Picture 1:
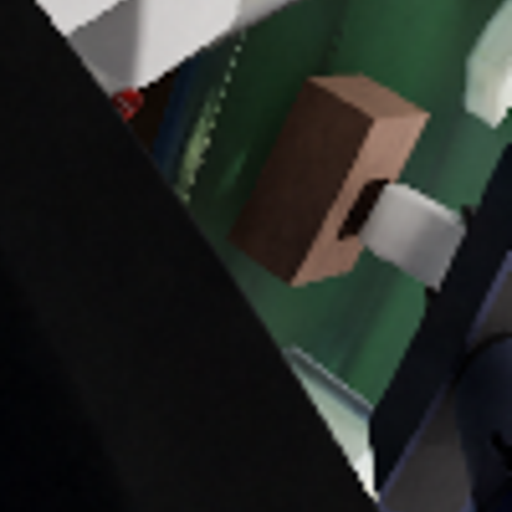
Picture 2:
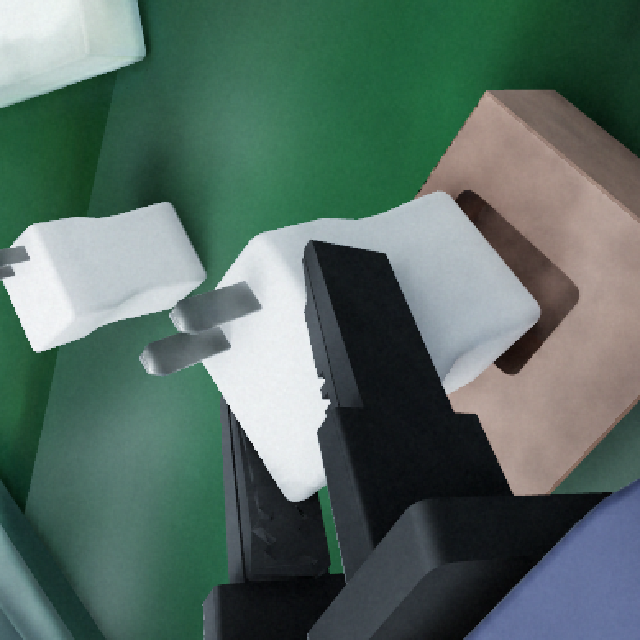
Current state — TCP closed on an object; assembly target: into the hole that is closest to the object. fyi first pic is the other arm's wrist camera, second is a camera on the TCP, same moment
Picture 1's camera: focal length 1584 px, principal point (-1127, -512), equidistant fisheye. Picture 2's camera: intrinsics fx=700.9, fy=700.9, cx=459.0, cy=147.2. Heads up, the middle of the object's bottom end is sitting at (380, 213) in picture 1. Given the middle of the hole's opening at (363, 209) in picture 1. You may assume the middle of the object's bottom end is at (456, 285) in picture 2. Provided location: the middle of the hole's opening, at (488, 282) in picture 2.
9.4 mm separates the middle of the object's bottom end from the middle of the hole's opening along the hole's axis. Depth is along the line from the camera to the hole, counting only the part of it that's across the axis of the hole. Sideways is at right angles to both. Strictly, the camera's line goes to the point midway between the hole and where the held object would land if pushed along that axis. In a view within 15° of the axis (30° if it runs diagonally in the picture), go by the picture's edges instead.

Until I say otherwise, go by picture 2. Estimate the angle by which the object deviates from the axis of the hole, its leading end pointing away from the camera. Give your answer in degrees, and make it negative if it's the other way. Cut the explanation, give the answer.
-3

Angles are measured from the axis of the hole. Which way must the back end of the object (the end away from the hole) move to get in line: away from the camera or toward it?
Toward it

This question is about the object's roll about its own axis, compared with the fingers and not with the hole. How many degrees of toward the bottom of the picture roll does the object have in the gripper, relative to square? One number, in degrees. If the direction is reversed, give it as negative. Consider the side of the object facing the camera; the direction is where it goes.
+8

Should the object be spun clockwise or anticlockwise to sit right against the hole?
anticlockwise

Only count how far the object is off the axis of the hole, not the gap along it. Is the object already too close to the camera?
No

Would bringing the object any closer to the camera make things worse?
No

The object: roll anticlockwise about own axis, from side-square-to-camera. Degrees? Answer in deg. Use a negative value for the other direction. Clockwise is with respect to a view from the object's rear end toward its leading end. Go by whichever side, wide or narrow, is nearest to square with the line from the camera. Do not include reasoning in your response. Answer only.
+17
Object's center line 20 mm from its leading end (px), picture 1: (408, 229)
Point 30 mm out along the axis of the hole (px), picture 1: (403, 235)
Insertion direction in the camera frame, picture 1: [-0.13, -0.18, 0.98]
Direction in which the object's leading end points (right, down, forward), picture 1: [-0.18, -0.15, 0.97]
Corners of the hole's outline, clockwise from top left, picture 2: (466, 183), (585, 292), (511, 381), (404, 272)
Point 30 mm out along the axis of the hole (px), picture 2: (431, 314)
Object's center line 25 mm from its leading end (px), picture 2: (398, 312)
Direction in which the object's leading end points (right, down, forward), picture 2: [0.53, -0.08, 0.85]
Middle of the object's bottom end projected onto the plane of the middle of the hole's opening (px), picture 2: (473, 276)
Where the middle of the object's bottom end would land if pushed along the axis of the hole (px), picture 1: (368, 204)

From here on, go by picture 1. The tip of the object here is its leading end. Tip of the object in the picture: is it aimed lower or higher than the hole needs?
lower

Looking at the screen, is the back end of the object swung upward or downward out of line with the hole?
upward

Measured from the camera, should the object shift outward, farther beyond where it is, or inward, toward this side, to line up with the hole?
Inward

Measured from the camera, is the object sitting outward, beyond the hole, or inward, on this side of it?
Outward
